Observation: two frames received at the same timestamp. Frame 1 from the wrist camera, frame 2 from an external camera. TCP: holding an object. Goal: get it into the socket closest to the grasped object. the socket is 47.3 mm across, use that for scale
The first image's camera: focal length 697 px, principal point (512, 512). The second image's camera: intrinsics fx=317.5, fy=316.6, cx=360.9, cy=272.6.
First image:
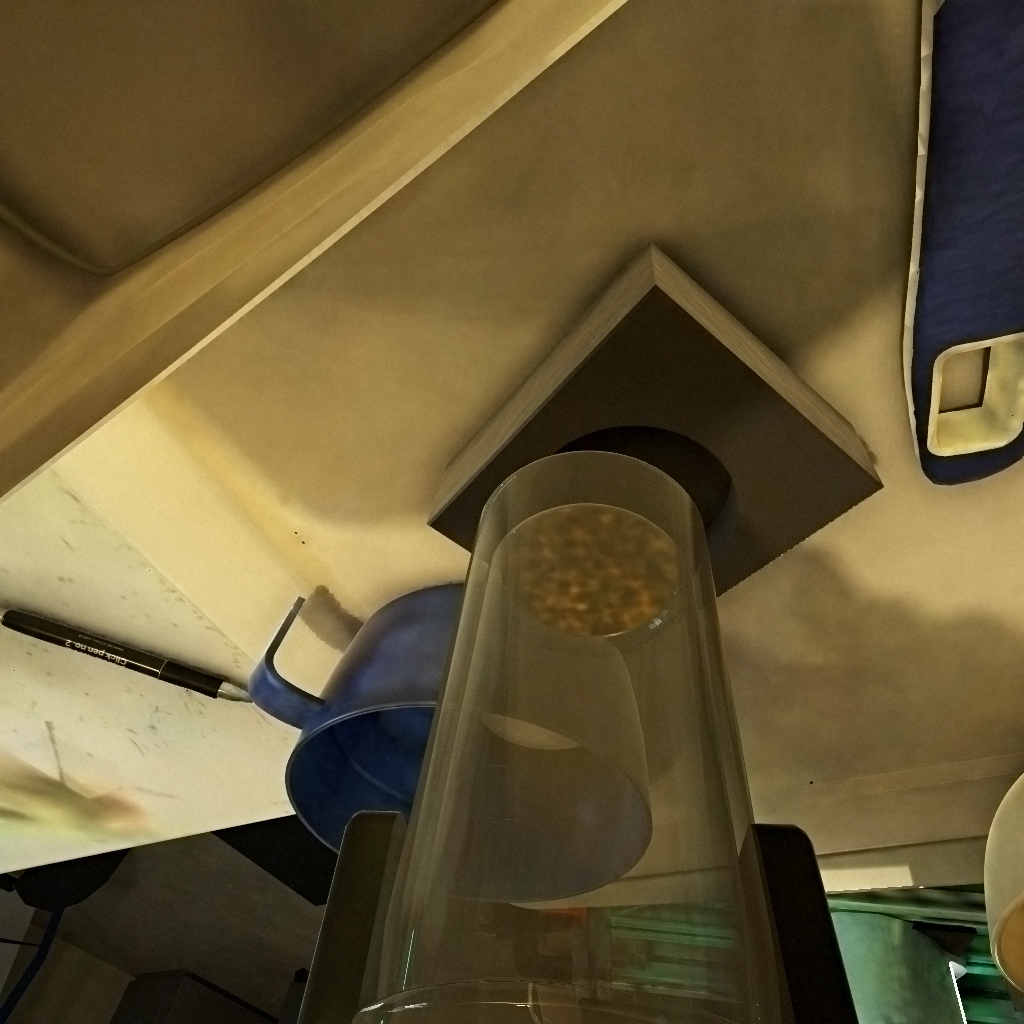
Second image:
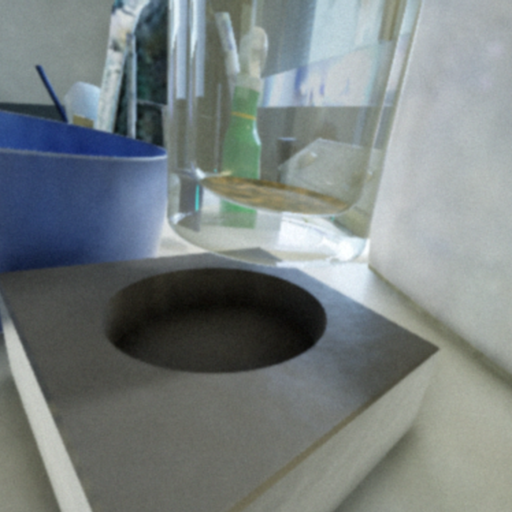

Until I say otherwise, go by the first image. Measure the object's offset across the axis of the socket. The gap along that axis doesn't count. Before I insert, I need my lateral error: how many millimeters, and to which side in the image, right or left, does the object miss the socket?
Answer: 9 mm, left
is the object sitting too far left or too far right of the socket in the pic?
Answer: too far left
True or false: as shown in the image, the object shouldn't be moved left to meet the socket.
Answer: True
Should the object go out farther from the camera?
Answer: Yes
